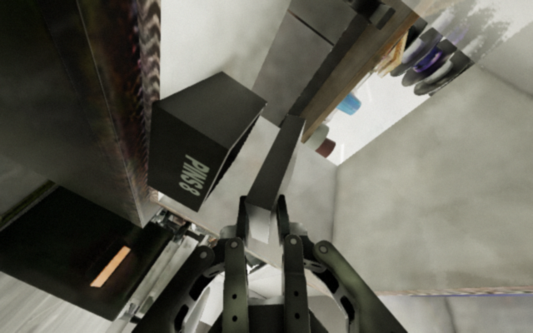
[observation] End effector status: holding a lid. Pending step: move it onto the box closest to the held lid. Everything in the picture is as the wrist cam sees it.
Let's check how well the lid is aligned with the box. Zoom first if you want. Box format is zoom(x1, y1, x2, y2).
zoom(140, 50, 380, 290)
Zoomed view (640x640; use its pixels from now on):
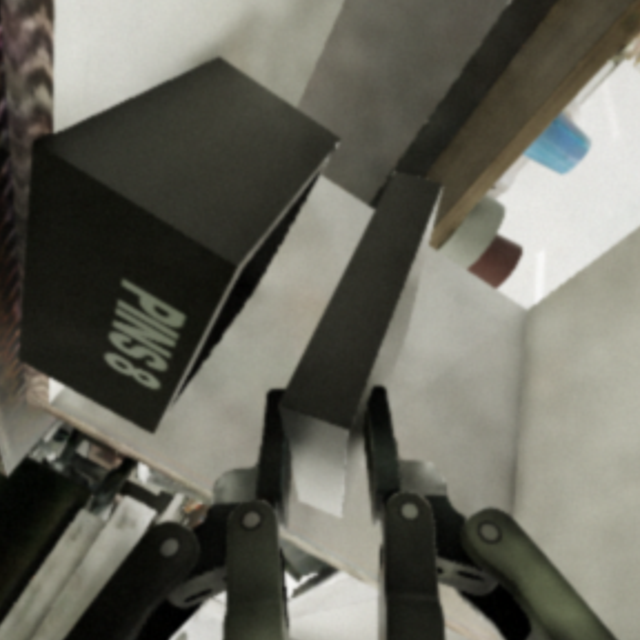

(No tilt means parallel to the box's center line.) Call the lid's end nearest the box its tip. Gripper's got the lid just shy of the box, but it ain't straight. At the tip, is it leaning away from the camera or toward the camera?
Away

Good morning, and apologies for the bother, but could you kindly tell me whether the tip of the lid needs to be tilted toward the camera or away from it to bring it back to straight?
Toward

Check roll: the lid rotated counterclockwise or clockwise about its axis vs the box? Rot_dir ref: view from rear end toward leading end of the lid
Counterclockwise

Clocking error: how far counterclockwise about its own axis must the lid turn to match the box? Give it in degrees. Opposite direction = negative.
-16

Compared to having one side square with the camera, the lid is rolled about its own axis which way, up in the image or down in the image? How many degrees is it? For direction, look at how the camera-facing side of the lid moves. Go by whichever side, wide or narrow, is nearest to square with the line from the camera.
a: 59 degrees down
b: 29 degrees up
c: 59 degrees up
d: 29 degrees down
b

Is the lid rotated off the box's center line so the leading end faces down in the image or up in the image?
Down

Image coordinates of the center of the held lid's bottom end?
x=343, y=347

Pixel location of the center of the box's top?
x=249, y=283

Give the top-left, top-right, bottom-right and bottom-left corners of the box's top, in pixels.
x=341, y=136, x=255, y=290, x=152, y=437, x=238, y=267

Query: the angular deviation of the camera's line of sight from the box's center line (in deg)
86

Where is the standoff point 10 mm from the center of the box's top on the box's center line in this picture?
x=271, y=296

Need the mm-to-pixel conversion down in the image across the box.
2.5

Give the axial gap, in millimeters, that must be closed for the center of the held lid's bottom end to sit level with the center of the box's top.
45 mm

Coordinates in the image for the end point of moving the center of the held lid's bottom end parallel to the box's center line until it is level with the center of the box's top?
x=245, y=287
